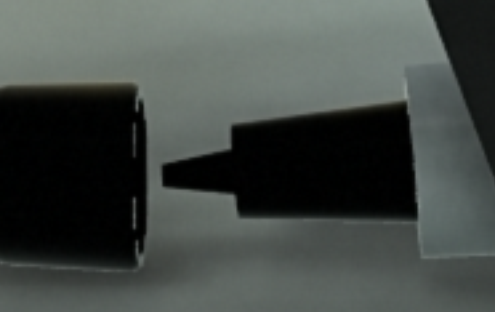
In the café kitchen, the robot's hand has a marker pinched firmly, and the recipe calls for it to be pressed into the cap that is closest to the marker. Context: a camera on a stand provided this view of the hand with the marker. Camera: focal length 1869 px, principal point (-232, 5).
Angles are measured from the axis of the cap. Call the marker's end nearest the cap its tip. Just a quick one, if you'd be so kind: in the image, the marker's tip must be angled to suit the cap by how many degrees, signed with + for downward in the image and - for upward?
-5°
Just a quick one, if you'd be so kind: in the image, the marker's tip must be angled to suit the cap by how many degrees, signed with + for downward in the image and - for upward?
-5°
